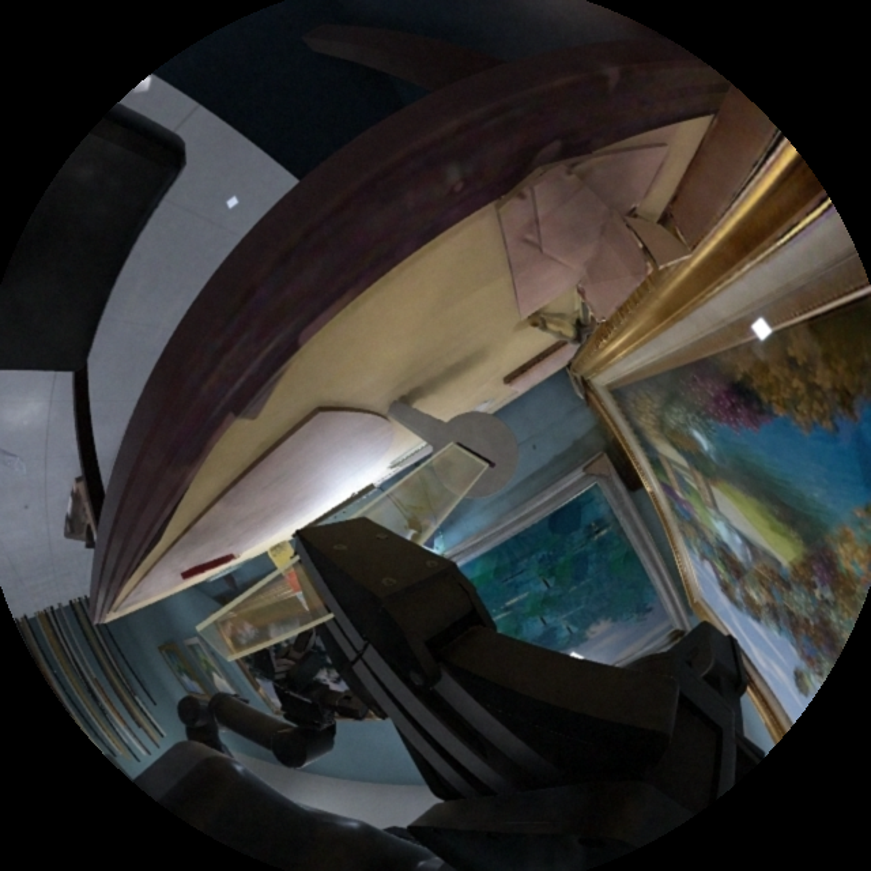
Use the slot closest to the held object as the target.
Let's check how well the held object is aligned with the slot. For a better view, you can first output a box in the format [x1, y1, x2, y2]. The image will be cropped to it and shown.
[390, 400, 540, 550]
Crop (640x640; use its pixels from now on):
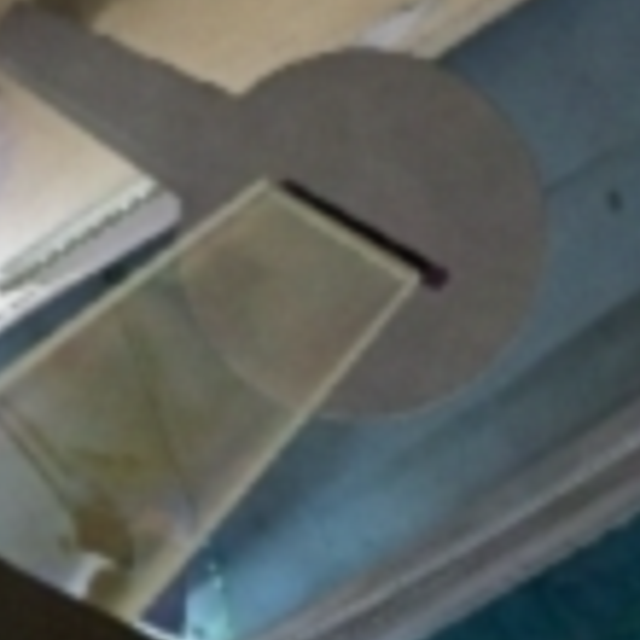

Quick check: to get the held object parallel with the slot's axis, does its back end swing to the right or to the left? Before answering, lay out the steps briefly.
Leading end at [342, 230]
50 mm back along its center line: [233, 338]
If it were straight, that would be at [326, 241]
The difference has a component of 94.2 px to the left
At about 8.19 px/mm, that's 94.2 / 8.19 = 11.5 mm
Its back end leans asin(11.5 / 50) = 13° that way, so its leading end points to the right
Final answer: right

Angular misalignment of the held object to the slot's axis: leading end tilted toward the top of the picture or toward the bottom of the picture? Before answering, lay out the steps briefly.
Leading end at [342, 230]
50 mm back along its center line: [233, 338]
If it were straight, that would be at [326, 241]
The difference has a component of 99.0 px toward the bottom of the picture
At about 8.2 px/mm, that's 99.0 / 8.2 = 12.1 mm
Its back end leans asin(12.1 / 50) = 14° that way, so its leading end points toward the top of the picture
Final answer: up

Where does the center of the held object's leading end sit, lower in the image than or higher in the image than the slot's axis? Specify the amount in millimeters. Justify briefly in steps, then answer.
Leading end at [342, 230], slot at [362, 235]
Gap along the axis ≈ 33.7 mm
Pushed straight in, it lands at [350, 225]
Its miss has a component of 9.6 px toward the top of the picture
Scale that way ≈ 5.51 px/mm
Offset = 9.6 / 5.51 = 1.7 mm
Final answer: 1.7 mm higher

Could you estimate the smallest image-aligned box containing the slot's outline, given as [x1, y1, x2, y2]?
[285, 185, 438, 285]

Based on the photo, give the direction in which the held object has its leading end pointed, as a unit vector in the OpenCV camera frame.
[0.37, -0.21, 0.91]
